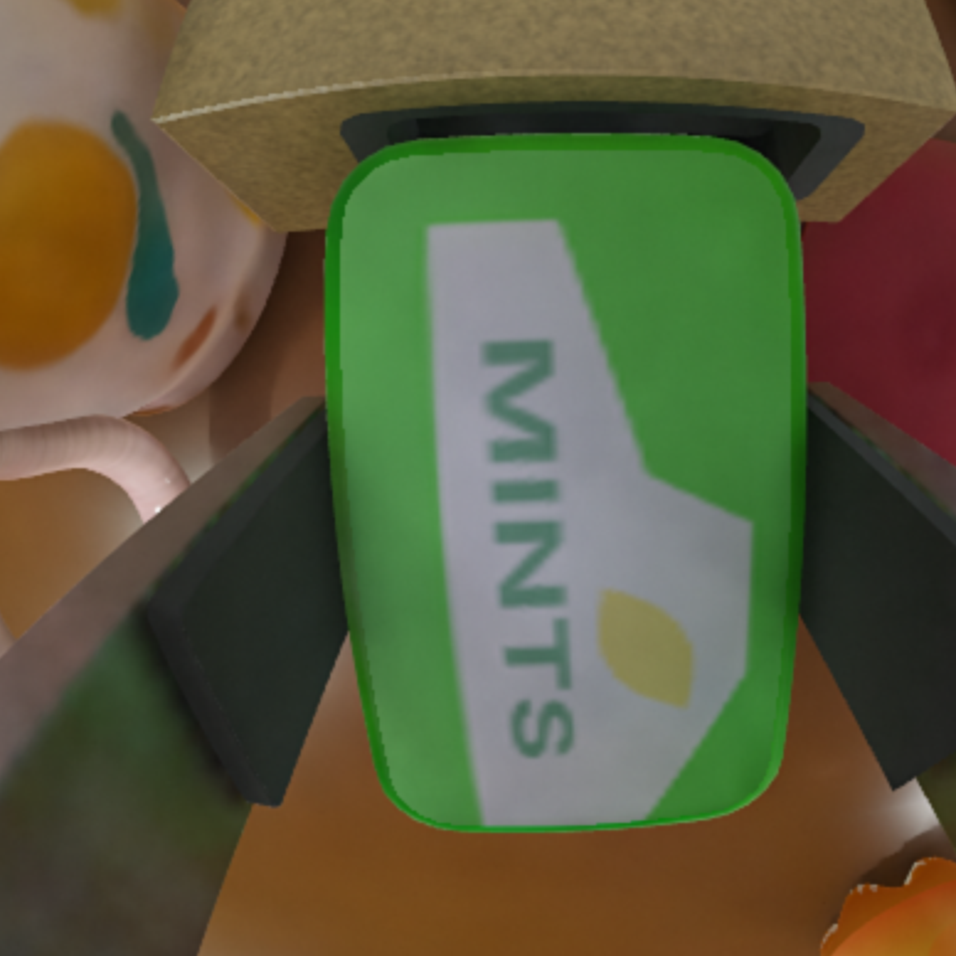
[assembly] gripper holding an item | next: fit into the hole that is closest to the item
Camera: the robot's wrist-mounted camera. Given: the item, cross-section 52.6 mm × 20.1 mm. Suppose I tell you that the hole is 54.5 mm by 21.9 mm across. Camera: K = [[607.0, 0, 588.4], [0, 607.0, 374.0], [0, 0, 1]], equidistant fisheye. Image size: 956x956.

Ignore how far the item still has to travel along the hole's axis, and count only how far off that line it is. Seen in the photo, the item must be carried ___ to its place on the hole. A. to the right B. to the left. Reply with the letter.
A

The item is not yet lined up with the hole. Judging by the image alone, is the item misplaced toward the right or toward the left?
Toward the left

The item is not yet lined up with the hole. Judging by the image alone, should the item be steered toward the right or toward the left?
Toward the right

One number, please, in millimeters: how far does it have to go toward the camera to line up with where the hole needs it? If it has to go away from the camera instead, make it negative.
-6.4 mm

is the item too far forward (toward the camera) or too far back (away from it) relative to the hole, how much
too far forward, 6.4 mm

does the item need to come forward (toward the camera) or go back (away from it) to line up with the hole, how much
back, 6.4 mm

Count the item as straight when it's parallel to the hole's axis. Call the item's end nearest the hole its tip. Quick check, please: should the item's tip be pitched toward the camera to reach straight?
No
